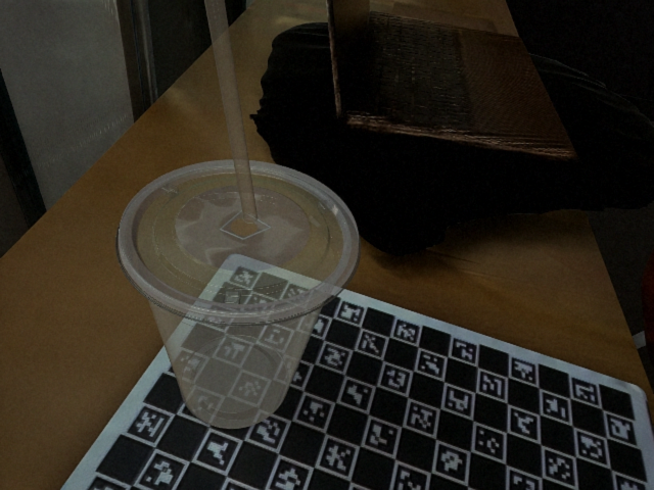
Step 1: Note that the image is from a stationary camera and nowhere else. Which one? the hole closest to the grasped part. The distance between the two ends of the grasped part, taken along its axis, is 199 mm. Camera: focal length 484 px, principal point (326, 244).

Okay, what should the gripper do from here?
Swing the grasped part's back end 8° right, pivoting on its bottom. Shift the grasped part 1.8 mm left. Then slide it straight in.
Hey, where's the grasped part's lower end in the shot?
(250, 218)
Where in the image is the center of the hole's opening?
(246, 224)
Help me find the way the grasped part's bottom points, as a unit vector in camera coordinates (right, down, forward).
[0.01, 0.70, 0.71]
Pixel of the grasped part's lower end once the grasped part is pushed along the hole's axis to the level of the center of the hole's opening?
(250, 222)
